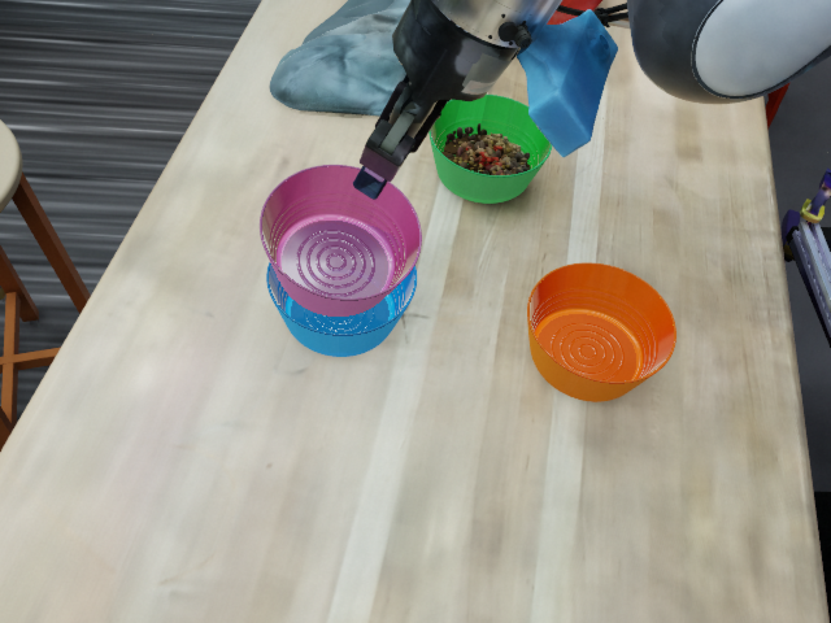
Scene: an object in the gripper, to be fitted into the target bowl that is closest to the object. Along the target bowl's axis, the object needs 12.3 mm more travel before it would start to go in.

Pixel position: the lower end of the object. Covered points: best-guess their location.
(335, 264)
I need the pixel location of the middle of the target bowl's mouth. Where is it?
(342, 274)
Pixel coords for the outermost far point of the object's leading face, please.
(337, 215)
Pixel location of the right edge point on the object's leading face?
(394, 269)
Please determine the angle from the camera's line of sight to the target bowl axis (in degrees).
40
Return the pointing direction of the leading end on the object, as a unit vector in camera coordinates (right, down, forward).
[-0.20, 0.48, 0.86]
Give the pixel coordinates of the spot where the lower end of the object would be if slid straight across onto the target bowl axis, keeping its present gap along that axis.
(342, 264)
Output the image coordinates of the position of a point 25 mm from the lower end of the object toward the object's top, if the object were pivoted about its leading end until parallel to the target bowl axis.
(335, 243)
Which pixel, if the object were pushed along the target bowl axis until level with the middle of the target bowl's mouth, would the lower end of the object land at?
(335, 274)
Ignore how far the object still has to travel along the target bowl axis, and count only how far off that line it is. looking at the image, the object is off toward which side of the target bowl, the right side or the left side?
the left side
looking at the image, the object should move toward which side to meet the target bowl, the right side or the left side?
the right side
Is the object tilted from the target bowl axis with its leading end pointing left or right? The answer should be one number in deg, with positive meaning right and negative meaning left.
-6
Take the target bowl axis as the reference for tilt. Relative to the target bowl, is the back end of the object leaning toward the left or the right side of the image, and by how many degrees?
Toward the right side, 6 degrees
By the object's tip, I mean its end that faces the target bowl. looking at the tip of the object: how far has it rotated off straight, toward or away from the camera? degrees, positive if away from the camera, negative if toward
+8°
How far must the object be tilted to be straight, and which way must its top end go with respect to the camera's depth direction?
8 degrees, top end away from the camera
